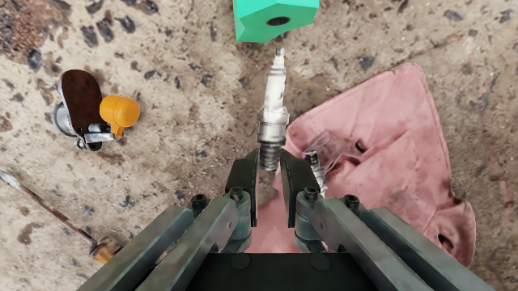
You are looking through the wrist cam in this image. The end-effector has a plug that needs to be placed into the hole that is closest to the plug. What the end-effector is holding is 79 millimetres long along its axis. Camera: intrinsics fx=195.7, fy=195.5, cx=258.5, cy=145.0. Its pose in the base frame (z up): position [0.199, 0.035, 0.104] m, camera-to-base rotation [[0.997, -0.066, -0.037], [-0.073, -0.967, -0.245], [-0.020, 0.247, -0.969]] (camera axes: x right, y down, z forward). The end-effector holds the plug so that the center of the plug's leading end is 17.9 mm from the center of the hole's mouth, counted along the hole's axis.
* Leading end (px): (280, 48)
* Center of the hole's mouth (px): (278, 21)
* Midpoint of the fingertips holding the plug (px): (269, 151)
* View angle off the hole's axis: 72°
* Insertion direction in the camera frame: [-0.07, -0.97, -0.25]
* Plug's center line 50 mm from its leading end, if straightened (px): (283, 128)
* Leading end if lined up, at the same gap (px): (279, 51)
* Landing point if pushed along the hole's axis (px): (279, 15)
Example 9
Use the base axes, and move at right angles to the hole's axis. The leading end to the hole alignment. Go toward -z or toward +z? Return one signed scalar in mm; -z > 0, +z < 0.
+9
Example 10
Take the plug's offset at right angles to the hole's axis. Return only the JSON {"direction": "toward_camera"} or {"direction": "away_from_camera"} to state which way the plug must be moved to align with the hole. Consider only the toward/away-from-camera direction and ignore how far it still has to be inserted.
{"direction": "away_from_camera"}
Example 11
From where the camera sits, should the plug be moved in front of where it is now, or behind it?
behind
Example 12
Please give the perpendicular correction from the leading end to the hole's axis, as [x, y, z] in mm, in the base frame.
[0.2, 0.0, -9.2]
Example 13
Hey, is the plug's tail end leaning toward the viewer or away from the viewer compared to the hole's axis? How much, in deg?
Toward, 5°
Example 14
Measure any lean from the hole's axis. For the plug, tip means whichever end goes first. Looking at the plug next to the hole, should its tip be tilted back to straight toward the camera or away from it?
Its tip should be tilted back toward the camera.
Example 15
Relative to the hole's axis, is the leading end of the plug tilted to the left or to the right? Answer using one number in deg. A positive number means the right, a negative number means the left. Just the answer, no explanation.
+10
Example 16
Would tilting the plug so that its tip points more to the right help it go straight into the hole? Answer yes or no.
no
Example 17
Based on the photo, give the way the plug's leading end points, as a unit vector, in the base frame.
[0.19, 0.98, -0.07]
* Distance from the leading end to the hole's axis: 9 mm
